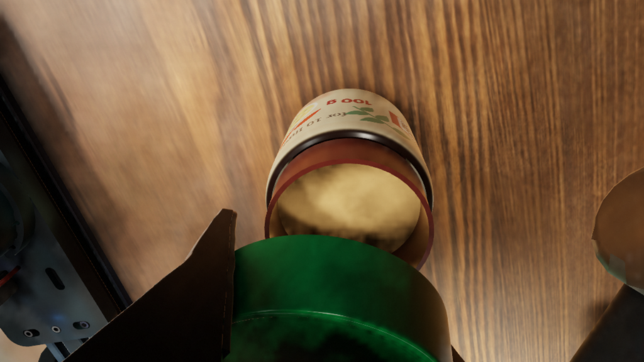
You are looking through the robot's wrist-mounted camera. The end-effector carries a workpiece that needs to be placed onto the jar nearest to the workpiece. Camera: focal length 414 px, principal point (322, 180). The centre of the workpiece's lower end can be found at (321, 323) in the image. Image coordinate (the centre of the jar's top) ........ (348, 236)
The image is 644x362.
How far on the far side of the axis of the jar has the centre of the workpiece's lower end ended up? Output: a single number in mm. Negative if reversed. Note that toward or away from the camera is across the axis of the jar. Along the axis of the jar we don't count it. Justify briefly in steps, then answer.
Leading end at (321, 323), jar at (348, 236)
Gap along the axis ≈ 36.4 mm
Pushed straight on, it lands at (328, 246)
Its miss has a component of 11.0 px to the far side
Scale that way ≈ 2.36 px/mm
Offset = 11.0 / 2.36 = 4.7 mm
So: 4.7
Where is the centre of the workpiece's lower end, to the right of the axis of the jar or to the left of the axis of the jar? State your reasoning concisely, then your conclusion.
Leading end at (321, 323), jar at (348, 236)
Gap along the axis ≈ 36.4 mm
Pushed straight on, it lands at (328, 246)
Its miss has a component of 19.5 px left
Scale that way ≈ 2.84 px/mm
Offset = 19.5 / 2.84 = 6.9 mm
So: Left
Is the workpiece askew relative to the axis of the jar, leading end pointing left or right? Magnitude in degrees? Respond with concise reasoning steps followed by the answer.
Leading end at (321, 323)
10 mm back along its center line: (317, 356)
If it were straight, that would be at (319, 352)
The difference has a component of 1.8 px left
At about 3.91 px/mm, that's 1.8 / 3.91 = 0.5 mm
Its rear end leans asin(0.5 / 10) = 3° that way, so its leading end points right
So: 3° right
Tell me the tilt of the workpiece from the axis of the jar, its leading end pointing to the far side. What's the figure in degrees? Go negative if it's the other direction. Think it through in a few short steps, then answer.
Leading end at (321, 323)
10 mm back along its center line: (317, 356)
If it were straight, that would be at (319, 352)
The difference has a component of 4.9 px to the far side
At about 2.78 px/mm, that's 4.9 / 2.78 = 1.8 mm
Its rear end leans asin(1.8 / 10) = 10° that way, so its leading end points to the near side
So: -10
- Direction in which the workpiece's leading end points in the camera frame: [0.11, -0.59, 0.80]
